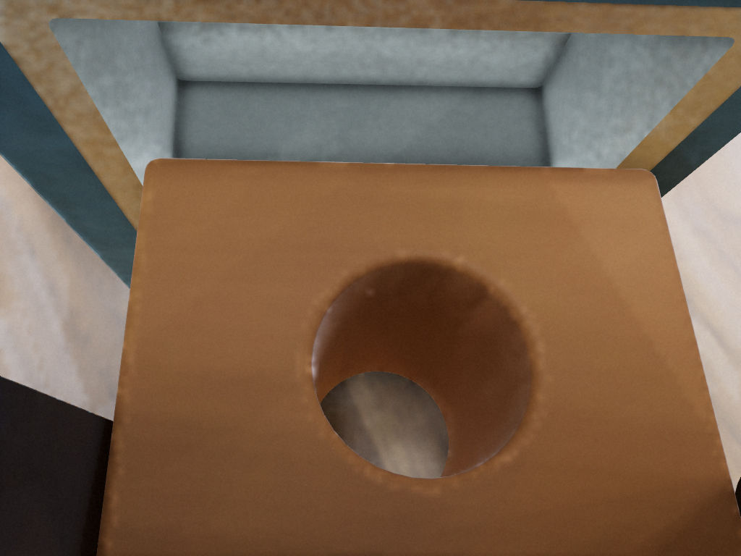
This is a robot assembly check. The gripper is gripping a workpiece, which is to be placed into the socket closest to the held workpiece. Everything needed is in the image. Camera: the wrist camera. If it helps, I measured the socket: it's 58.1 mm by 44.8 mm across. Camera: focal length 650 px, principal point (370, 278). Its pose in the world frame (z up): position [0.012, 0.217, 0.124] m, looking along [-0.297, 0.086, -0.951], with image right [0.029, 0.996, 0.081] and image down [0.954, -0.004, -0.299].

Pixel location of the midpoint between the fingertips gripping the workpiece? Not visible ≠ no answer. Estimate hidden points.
(413, 496)

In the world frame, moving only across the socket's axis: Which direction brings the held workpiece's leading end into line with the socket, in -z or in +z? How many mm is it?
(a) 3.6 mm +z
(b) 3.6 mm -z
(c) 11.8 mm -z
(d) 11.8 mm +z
d

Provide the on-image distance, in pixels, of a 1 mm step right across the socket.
8.6

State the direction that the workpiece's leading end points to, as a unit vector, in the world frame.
[-0.99, 0.00, -0.12]

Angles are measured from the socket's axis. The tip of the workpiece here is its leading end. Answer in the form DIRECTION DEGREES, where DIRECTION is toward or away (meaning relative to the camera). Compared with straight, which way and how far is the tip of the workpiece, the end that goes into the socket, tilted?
away 7

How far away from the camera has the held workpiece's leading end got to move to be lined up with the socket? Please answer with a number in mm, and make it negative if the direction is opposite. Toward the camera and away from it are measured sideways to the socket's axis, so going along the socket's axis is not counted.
-11.9

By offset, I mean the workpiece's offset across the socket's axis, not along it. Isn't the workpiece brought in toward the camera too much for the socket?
No

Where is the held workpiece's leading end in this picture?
(388, 247)

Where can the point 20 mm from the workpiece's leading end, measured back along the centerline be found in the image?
(395, 399)

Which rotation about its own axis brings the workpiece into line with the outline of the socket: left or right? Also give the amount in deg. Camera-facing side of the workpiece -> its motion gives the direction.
Left, 1°

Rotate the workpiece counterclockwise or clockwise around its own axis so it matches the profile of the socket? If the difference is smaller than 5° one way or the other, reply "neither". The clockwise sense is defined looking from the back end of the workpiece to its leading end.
neither

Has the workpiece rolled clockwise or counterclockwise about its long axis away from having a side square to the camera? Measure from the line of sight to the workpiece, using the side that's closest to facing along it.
Clockwise

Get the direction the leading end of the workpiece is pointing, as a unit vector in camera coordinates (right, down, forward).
[-0.03, -0.91, 0.41]

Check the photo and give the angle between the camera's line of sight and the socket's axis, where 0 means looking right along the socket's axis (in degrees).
62°

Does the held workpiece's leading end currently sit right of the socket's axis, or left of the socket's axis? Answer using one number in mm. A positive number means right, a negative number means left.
0.3

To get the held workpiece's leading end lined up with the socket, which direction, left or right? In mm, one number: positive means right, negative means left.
-0.3

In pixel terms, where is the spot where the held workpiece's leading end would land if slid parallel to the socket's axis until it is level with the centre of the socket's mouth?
(386, 199)

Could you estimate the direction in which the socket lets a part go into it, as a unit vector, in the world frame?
[-1.00, 0.00, 0.00]

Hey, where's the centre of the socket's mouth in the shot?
(382, 156)
